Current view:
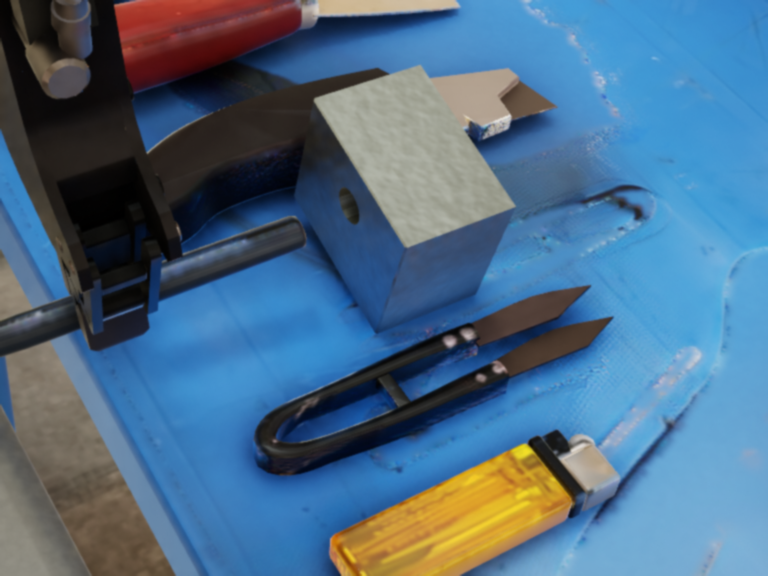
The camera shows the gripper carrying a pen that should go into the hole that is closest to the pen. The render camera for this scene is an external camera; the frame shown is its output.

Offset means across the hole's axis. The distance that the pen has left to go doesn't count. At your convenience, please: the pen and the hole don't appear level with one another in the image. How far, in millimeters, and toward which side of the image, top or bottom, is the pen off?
Toward the bottom, 2.1 mm

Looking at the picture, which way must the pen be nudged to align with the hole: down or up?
Up

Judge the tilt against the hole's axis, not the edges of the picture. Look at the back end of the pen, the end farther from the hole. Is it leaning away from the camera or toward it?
Away

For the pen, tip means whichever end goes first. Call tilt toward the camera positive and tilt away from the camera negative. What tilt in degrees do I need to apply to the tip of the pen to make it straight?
-7°

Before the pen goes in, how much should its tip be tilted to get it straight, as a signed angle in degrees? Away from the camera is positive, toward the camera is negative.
+7°

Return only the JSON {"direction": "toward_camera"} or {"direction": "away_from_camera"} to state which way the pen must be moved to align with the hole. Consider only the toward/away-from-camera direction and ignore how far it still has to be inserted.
{"direction": "toward_camera"}

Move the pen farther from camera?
No
